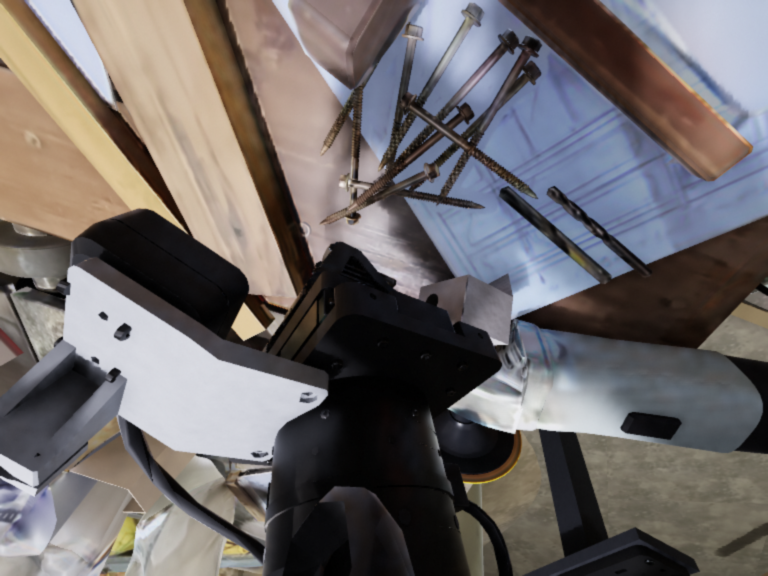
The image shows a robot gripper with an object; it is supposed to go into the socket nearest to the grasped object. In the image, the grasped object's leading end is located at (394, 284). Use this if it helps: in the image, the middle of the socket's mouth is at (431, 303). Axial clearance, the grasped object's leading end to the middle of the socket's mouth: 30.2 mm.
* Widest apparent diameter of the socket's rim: 20 px
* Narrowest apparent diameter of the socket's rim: 12 px
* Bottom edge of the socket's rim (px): (427, 312)
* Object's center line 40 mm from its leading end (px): (337, 258)
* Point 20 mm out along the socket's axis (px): (407, 292)
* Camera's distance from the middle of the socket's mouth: 22.8 cm
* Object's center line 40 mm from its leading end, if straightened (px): (337, 259)
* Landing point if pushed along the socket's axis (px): (430, 300)
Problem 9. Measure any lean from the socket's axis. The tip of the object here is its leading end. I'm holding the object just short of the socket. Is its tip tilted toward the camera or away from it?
Toward the camera.
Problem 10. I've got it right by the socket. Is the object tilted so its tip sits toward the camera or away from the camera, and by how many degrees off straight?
Tip toward the camera, 2.2°
